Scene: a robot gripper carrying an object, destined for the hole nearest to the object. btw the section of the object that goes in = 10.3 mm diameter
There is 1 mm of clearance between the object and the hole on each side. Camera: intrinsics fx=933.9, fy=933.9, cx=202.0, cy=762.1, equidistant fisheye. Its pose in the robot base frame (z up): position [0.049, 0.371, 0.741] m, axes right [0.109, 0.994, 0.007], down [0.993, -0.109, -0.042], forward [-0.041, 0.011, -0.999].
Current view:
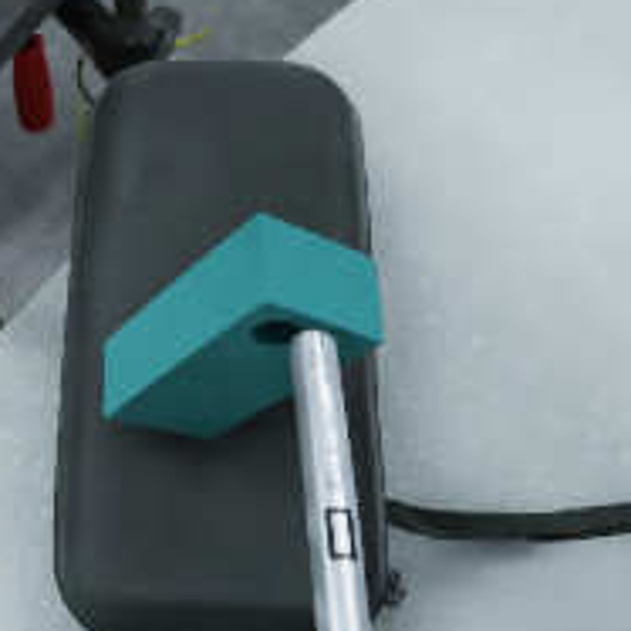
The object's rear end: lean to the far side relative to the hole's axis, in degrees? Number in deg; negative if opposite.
-11

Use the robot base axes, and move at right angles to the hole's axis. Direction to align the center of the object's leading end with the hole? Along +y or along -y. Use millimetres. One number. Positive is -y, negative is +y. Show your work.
Move right ≈ -7.7 mm, along [0.08, 0.99, 0.13]
Move to the far side ≈ 5.0 mm, along [0.01, 0.13, -0.99]
y: -7.7 × 0.99 + 5.0 × 0.13 = -7.0 mm
So: 7.0

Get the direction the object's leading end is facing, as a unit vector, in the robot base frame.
[-0.98, 0.07, -0.20]

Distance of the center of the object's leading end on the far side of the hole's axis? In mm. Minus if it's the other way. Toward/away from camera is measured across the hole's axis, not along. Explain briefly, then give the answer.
Leading end at (312, 342), hole at (277, 332)
Gap along the axis ≈ 5.7 mm
Pushed straight in, it lands at (310, 321)
Its miss has a component of 10.1 px to the near side
Scale that way ≈ 2.03 px/mm
Offset = 10.1 / 2.03 = 5.0 mm
So: -5.0

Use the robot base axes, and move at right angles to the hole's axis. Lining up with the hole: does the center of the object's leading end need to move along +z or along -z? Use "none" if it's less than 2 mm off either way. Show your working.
Move right ≈ -7.7 mm, along [0.08, 0.99, 0.13]
Move to the far side ≈ 5.0 mm, along [0.01, 0.13, -0.99]
z: -7.7 × 0.13 + 5.0 × -0.99 = -6.0 mm
So: -z

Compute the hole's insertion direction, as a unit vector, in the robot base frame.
[-1.00, 0.09, 0.00]

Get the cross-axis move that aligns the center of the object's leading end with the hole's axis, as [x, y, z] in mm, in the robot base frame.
[-0.6, -7.0, -5.9]

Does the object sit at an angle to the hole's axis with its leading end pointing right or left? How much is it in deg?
2° left
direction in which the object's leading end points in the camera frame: [-0.04, -0.97, 0.24]
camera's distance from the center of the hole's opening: 22.5 cm
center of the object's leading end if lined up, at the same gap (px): (278, 354)
